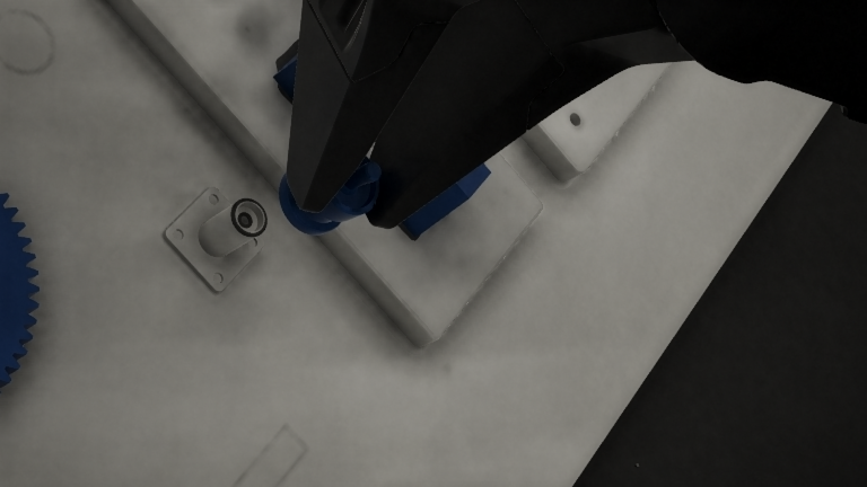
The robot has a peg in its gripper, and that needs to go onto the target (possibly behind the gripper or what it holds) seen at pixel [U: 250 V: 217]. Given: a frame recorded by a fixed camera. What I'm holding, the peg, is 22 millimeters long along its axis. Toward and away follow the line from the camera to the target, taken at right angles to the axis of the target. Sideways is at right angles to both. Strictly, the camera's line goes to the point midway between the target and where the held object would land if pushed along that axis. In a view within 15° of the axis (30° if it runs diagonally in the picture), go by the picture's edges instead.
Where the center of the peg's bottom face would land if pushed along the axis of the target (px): [248, 236]
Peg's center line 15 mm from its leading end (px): [352, 180]

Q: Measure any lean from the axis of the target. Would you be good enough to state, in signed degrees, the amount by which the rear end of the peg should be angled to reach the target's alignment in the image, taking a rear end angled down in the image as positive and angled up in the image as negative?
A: -4.3°

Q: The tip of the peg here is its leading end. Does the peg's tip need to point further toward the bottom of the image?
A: Yes
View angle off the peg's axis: 36.6°
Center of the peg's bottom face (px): [308, 199]
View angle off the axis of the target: 33.6°
